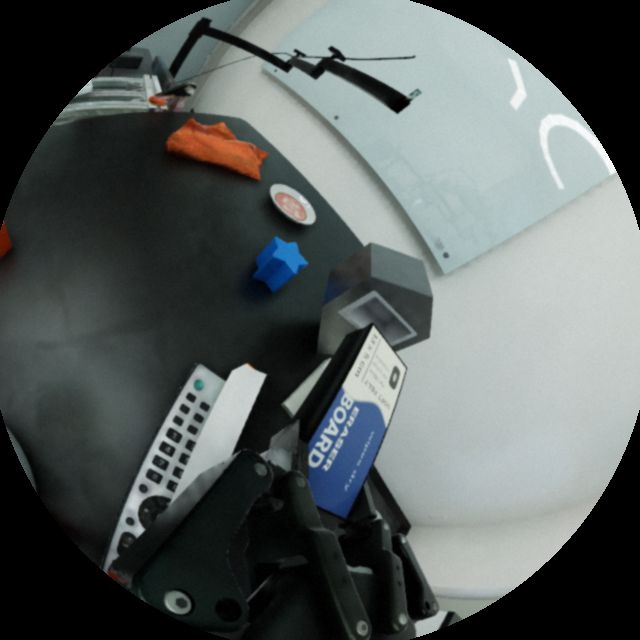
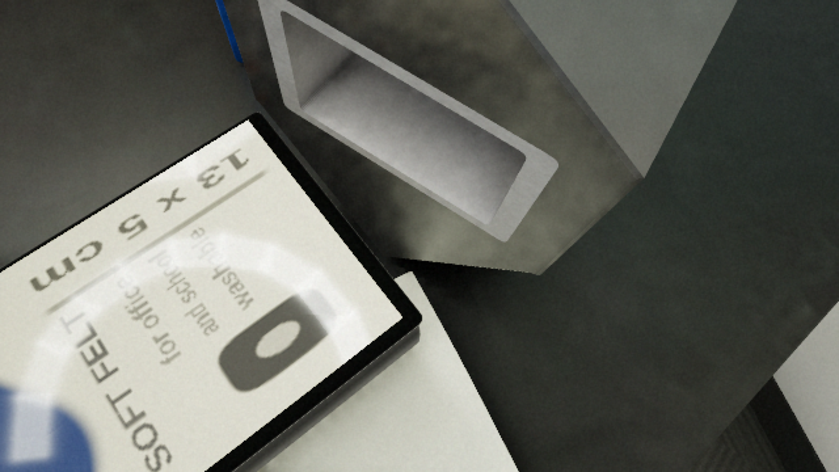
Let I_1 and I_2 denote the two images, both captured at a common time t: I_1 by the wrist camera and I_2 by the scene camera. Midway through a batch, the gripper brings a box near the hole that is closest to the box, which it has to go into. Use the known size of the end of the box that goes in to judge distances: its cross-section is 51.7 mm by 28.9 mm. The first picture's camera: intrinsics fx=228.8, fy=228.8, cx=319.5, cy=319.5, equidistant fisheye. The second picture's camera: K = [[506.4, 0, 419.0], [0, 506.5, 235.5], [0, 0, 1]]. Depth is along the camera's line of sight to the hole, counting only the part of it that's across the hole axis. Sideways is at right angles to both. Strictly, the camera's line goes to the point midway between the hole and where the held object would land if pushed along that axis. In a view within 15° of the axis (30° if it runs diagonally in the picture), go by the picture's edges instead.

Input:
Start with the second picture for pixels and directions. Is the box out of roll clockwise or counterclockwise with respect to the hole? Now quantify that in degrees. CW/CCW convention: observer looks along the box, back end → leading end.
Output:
Counterclockwise, 1°
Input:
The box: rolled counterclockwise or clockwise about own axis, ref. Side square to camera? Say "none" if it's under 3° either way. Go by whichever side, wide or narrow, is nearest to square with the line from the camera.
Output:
Counterclockwise
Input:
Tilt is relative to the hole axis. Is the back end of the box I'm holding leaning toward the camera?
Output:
No.
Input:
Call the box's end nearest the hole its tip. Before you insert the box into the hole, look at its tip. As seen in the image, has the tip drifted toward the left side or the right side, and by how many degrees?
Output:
The right side, 17 degrees
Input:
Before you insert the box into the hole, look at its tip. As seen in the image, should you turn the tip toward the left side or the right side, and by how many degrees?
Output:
The left side, 17 degrees
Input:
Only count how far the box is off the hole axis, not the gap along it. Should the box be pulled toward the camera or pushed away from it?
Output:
pulled
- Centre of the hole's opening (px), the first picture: (380, 323)
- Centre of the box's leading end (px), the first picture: (377, 351)
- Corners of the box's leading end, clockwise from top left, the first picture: (346, 333), (373, 321), (408, 368), (380, 375)
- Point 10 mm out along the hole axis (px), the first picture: (380, 333)
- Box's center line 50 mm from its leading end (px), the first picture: (355, 399)
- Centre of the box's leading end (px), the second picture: (346, 231)
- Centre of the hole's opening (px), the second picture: (395, 128)
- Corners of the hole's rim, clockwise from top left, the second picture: (279, 7), (529, 156), (488, 226), (300, 109)
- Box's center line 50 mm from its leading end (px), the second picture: (125, 387)
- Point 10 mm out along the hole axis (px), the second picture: (368, 162)
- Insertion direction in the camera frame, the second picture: [0.54, -0.76, 0.36]
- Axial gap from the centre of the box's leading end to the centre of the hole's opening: 23.6 mm
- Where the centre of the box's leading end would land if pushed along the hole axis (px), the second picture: (409, 150)
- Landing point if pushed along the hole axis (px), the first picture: (378, 328)
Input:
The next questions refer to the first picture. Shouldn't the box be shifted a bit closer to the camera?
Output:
Yes
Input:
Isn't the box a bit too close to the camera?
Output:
No
